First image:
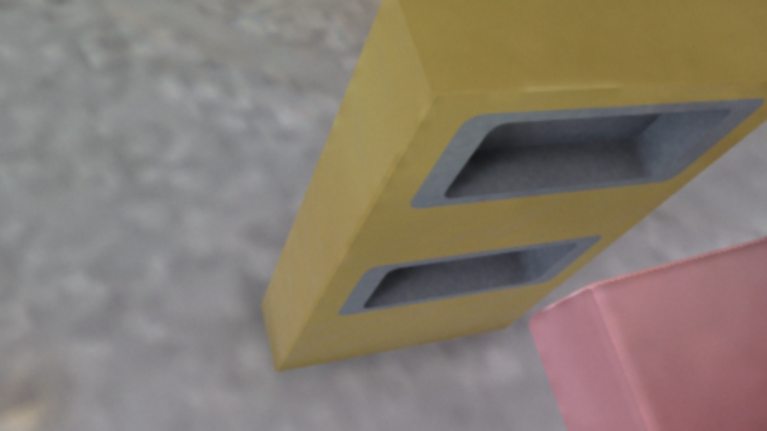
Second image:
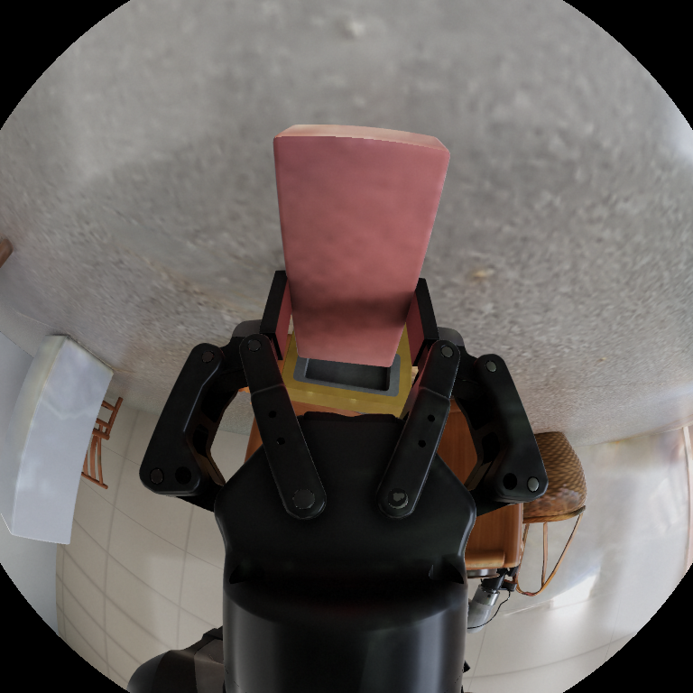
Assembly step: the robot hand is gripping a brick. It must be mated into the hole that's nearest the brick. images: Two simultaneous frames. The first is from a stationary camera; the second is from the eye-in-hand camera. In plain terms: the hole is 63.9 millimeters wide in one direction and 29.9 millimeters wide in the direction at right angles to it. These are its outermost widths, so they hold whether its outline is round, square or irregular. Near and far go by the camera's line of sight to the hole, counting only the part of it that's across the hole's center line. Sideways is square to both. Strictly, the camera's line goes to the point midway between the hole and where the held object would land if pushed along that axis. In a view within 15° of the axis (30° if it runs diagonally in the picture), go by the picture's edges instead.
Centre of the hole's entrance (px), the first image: x=588, y=154
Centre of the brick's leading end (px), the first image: x=667, y=269
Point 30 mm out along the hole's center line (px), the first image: x=642, y=273
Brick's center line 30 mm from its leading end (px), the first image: x=728, y=410
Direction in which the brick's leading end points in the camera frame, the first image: [-0.30, -0.91, 0.28]
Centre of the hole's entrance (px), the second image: x=348, y=366
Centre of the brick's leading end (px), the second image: x=346, y=347
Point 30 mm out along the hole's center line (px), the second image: x=353, y=347
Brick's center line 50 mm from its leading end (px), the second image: x=350, y=290
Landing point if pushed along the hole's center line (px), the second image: x=342, y=367
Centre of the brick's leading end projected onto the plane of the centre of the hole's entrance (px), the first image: x=609, y=148
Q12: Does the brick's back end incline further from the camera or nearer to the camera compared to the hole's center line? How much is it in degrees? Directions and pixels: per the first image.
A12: Further, 7°
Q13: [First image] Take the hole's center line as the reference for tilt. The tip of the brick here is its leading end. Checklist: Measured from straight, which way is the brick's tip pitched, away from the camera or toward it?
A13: The tip is pitched 7° toward the camera.
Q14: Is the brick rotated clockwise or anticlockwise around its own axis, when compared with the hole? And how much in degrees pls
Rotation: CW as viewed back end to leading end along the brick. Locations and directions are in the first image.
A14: Anticlockwise, 1°
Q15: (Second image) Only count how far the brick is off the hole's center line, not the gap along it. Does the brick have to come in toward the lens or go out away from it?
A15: out
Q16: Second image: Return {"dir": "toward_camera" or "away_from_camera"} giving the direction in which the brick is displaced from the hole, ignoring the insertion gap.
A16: {"dir": "toward_camera"}
